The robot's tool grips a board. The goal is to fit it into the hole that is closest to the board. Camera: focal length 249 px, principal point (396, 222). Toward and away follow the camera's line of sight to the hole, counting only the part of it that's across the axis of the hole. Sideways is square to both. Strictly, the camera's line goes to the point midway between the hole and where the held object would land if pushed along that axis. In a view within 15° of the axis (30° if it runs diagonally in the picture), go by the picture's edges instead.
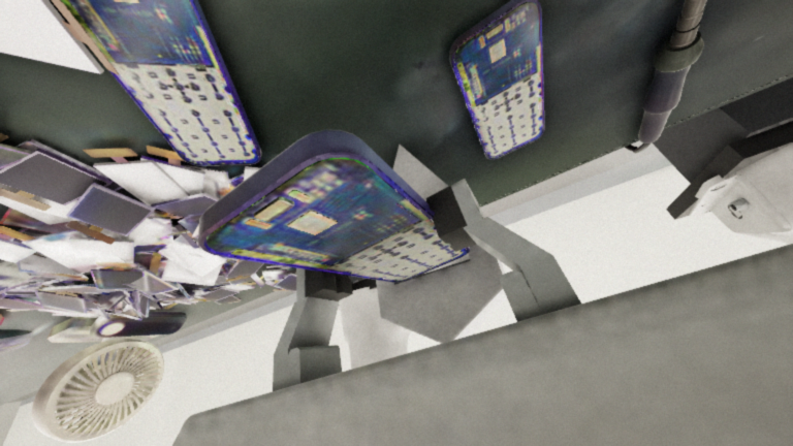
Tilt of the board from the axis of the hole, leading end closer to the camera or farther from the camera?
farther

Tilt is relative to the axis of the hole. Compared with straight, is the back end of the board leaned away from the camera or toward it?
Toward the camera

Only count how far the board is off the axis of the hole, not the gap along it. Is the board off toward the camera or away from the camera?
toward the camera

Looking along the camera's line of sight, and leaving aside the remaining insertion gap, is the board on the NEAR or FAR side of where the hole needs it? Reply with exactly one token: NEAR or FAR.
NEAR

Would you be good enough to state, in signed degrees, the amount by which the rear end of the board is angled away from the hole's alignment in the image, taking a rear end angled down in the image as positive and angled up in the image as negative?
+3°

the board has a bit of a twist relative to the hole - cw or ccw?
ccw

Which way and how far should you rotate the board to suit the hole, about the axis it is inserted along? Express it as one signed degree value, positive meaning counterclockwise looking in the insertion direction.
-5°

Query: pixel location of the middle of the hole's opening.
(428, 265)

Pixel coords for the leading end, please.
(432, 262)

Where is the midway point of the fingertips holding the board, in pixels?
(379, 228)

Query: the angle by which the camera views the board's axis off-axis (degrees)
21°

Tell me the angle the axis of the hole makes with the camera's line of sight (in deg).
25°

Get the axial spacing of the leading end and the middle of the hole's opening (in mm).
2 mm

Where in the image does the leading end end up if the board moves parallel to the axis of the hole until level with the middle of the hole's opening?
(434, 263)

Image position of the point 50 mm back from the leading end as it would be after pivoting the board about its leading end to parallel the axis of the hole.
(391, 237)
